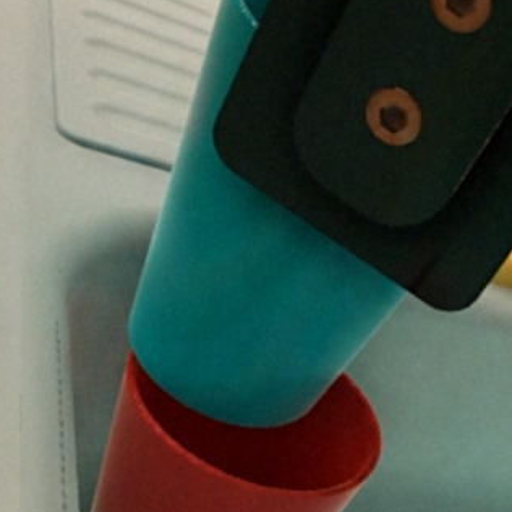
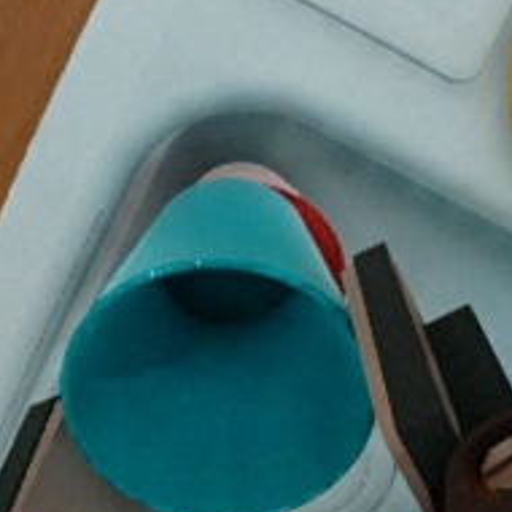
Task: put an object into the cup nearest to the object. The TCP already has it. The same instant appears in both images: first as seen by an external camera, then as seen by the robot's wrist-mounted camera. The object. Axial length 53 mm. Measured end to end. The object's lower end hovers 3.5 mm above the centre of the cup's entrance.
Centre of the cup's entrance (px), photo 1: x=262, y=398
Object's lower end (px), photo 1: x=228, y=352
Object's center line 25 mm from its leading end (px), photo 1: x=294, y=229
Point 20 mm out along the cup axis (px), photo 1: x=311, y=297
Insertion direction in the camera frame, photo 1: [-0.46, 0.75, 0.48]
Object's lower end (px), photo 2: x=229, y=253
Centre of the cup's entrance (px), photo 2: x=244, y=284
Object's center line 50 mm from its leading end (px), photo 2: x=219, y=393
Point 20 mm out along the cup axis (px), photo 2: x=245, y=321
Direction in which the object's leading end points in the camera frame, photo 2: [0.05, -0.26, 0.96]
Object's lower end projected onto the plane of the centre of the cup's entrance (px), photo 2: x=229, y=248
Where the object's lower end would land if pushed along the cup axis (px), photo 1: x=220, y=369

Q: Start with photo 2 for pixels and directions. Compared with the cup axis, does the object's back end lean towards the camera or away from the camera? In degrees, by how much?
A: Away, 5°

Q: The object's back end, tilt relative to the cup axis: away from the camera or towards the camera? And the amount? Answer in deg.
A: Away, 5°

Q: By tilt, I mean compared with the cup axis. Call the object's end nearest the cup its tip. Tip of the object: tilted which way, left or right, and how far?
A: 2° to the right

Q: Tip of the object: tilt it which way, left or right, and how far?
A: 2° to the left

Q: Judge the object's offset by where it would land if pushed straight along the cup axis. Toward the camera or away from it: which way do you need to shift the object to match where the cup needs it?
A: Away

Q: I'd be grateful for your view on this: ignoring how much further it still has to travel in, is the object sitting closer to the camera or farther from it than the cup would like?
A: closer

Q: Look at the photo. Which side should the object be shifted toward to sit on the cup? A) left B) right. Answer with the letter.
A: B

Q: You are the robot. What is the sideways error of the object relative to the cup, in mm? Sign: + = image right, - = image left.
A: -3 mm

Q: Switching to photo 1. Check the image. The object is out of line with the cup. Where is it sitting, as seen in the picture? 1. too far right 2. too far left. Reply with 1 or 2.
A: 2

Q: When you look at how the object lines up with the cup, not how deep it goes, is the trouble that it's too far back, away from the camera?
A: Yes
